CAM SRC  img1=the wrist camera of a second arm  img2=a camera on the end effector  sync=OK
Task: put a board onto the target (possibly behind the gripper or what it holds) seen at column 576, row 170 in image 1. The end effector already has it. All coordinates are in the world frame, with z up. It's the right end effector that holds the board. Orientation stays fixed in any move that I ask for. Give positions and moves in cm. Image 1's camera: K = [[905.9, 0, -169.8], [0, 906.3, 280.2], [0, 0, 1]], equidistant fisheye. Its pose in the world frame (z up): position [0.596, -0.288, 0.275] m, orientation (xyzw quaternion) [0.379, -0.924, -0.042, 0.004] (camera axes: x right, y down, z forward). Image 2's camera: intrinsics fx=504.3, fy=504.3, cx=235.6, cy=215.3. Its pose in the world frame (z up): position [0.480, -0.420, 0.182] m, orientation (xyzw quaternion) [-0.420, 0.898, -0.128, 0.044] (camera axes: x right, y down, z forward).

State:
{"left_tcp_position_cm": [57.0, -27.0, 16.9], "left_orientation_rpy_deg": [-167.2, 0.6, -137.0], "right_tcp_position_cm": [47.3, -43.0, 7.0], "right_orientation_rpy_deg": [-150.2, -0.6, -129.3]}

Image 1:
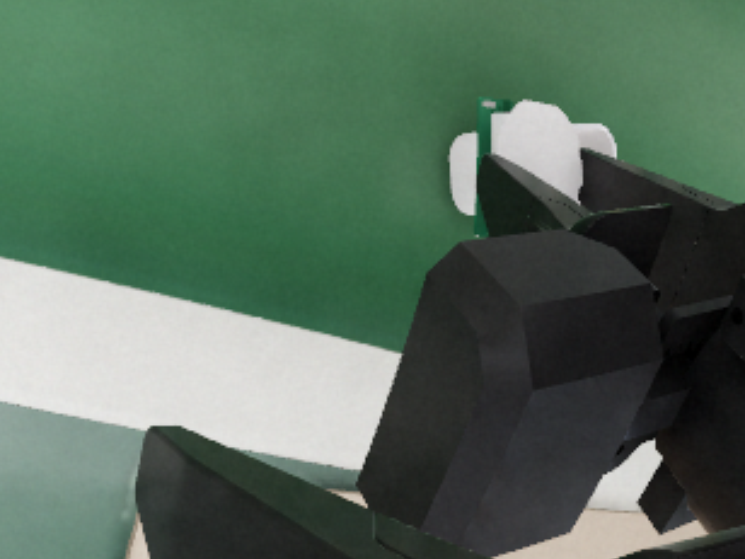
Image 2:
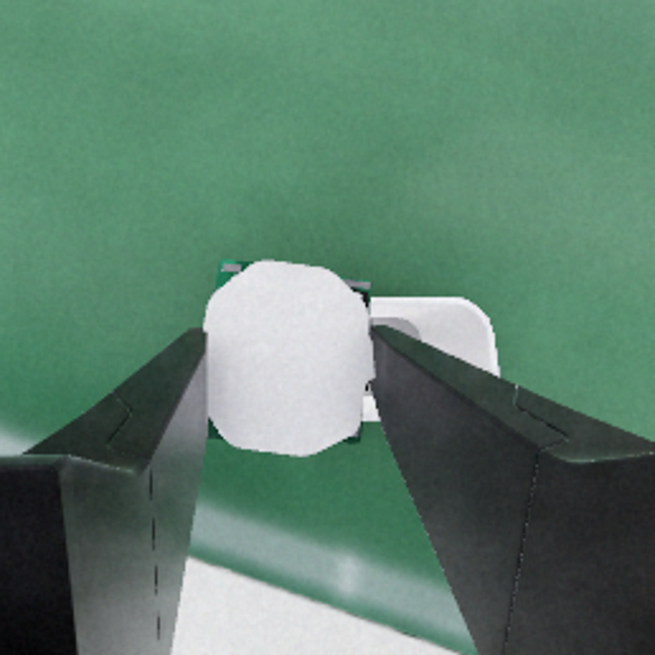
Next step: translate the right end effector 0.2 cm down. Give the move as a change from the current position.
[0.0, 0.0, -0.2]

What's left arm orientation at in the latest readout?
[-167.2, 0.6, -137.0]
